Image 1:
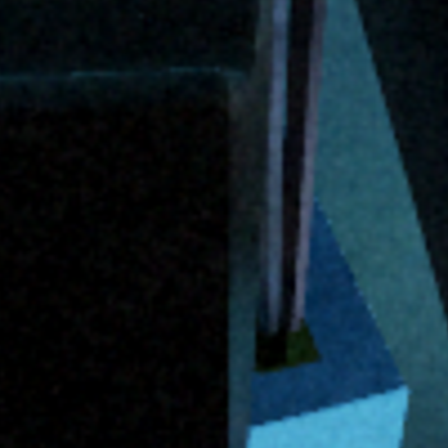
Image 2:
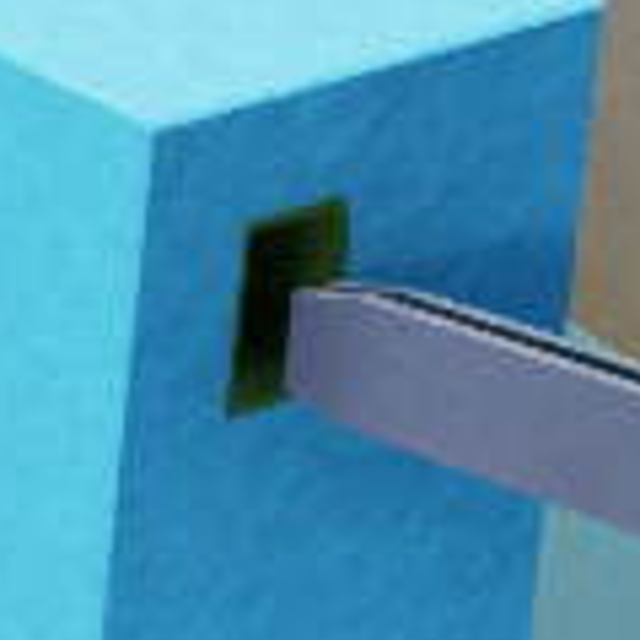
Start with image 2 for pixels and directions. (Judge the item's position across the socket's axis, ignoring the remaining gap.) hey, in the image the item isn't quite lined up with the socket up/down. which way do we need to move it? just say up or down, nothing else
up
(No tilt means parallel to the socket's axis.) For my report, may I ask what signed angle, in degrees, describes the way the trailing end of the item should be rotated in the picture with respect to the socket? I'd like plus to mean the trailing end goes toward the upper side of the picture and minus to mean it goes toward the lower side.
-5°
